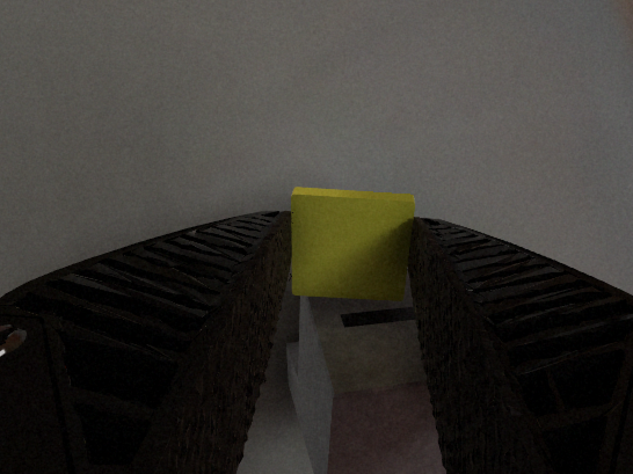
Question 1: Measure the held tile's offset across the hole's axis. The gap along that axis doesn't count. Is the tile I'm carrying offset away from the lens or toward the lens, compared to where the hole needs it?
It's offset toward the lens.
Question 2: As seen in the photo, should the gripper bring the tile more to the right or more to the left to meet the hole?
It should bring it more to the right.
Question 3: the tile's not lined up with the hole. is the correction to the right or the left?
to the right
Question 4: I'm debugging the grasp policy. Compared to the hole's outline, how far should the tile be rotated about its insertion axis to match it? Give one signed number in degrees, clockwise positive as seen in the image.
-16°
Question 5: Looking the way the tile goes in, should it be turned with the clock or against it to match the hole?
Against it
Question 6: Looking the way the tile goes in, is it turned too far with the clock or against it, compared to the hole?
With it
